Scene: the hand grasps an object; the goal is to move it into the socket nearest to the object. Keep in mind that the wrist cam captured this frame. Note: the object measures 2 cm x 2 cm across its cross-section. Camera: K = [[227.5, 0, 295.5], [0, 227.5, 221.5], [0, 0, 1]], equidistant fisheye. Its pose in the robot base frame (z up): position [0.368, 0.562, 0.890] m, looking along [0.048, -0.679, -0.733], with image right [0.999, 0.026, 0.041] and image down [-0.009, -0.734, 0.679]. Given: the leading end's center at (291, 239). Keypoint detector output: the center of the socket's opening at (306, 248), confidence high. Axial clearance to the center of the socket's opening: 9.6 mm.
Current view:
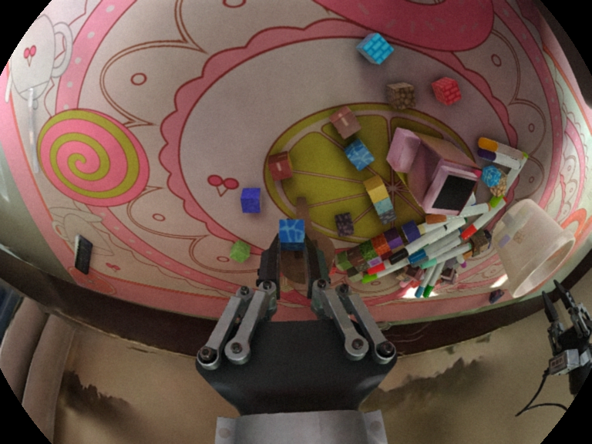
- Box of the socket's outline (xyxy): [293, 239, 319, 258]
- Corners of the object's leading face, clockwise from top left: (279, 229), (302, 229), (303, 250), (279, 250)
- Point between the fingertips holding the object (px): (291, 234)
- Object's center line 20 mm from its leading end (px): (291, 230)
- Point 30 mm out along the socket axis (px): (308, 224)
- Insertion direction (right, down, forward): [-0.03, 0.73, 0.68]
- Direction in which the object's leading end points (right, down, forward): [-0.04, 0.43, 0.90]
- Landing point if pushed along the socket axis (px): (291, 247)
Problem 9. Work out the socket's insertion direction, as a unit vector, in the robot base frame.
[0.00, -1.00, 0.00]
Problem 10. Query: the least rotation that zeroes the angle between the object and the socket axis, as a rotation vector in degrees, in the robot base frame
[-21, 0, 0]
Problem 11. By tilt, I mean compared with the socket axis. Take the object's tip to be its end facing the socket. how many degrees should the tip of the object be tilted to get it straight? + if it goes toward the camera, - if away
+21°
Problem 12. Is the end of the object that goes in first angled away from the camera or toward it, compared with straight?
away
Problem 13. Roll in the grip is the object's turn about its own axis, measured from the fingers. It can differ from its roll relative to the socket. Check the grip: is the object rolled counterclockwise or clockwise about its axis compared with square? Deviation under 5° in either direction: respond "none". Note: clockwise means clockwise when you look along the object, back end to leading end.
none
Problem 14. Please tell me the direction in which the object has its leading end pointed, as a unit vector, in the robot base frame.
[0.00, -0.93, -0.37]
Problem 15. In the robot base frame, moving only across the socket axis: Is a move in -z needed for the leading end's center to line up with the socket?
No
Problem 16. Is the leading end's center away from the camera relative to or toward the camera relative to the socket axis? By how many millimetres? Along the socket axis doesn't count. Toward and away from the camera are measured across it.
Away, 1.1 mm
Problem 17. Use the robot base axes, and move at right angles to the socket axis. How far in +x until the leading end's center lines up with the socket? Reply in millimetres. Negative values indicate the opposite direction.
13.3
